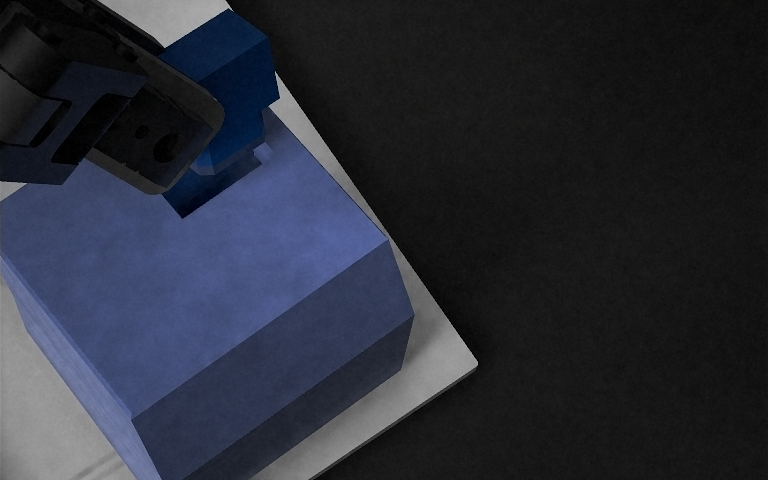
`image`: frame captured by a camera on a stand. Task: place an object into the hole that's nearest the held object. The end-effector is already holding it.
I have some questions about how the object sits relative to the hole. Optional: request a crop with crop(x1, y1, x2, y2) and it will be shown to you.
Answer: crop(80, 0, 420, 340)
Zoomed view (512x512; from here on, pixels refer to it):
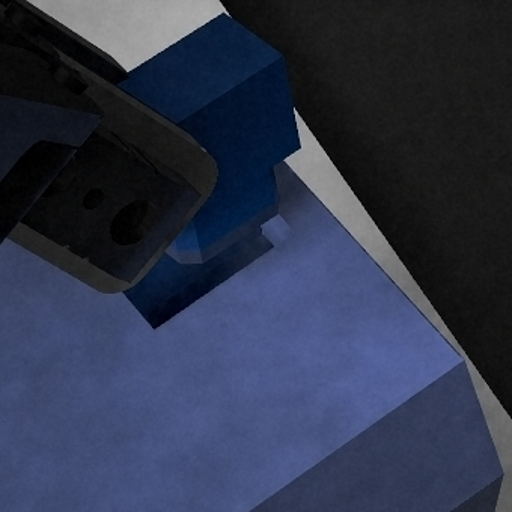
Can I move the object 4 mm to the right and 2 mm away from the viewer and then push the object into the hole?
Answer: No. That move goes the wrong way. Swing the object's tail end 7° to the left and 10° toward the viewer, pivoting on its leading end. Roll it 7° clockwise, as seen from its tail end. Shift the object 4 mm to the left and 2 mm away from the viewer. Then slide it straight in.
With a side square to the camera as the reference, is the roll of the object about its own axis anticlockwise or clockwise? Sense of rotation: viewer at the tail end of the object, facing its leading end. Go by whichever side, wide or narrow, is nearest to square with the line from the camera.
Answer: Anticlockwise
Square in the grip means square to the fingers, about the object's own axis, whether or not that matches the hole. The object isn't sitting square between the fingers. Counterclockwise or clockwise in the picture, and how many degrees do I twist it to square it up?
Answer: Clockwise, 7°
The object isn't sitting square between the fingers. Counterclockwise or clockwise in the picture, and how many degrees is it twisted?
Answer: Counterclockwise, 7°
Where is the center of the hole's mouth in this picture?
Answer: (196, 248)
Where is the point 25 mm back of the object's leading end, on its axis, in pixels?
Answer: (189, 79)
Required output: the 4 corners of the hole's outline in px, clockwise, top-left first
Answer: (97, 263), (237, 167), (295, 232), (154, 330)
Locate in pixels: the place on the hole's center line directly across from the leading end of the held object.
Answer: (187, 226)
